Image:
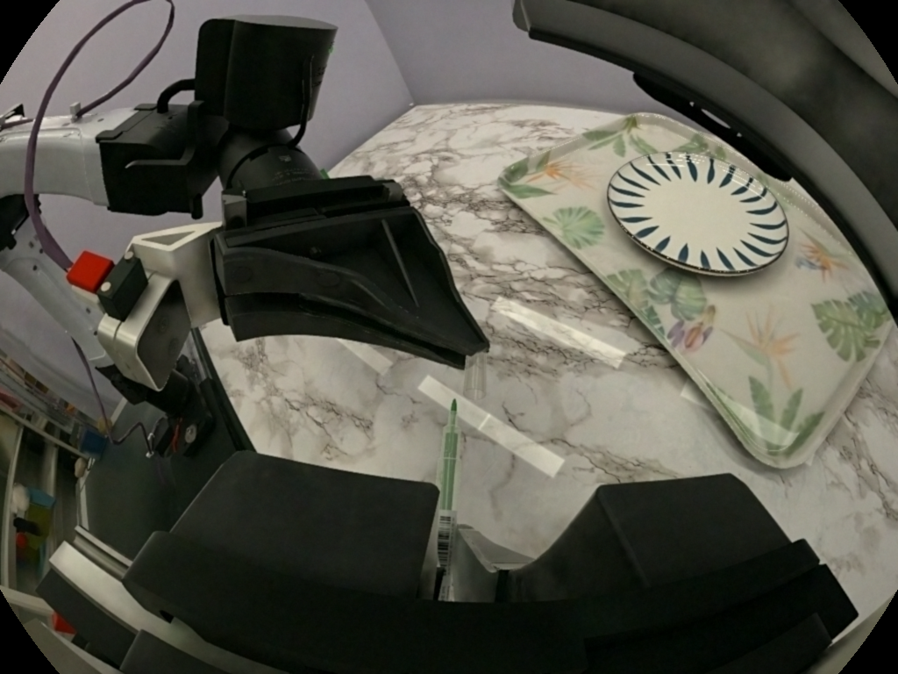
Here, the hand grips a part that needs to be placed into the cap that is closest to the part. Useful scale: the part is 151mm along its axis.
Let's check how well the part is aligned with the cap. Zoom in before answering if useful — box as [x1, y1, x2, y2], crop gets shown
[410, 340, 520, 450]
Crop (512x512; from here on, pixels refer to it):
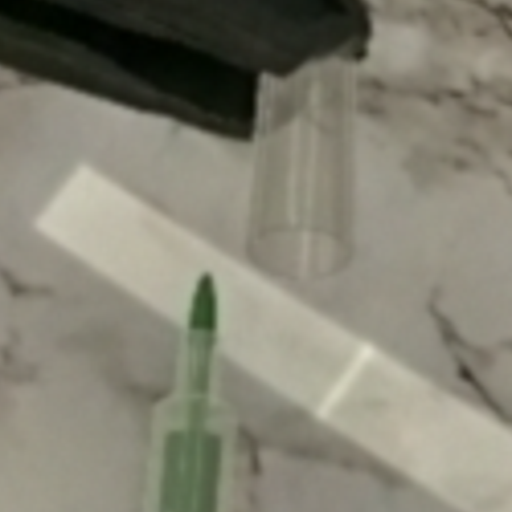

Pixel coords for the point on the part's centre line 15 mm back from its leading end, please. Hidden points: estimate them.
(194, 426)

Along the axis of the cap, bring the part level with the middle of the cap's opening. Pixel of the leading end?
(208, 249)

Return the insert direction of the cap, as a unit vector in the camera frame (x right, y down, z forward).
[0.09, -0.77, 0.63]

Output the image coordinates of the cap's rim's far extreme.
(296, 275)

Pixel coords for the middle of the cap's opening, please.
(299, 253)

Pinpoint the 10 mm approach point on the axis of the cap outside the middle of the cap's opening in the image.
(294, 346)

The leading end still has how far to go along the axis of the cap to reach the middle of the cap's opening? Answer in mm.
2.5 mm

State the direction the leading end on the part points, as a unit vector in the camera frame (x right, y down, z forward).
[0.08, -0.88, 0.46]

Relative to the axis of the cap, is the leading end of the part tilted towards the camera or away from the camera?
towards

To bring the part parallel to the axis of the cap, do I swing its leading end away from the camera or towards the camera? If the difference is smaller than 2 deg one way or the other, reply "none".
away

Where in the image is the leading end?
(206, 272)
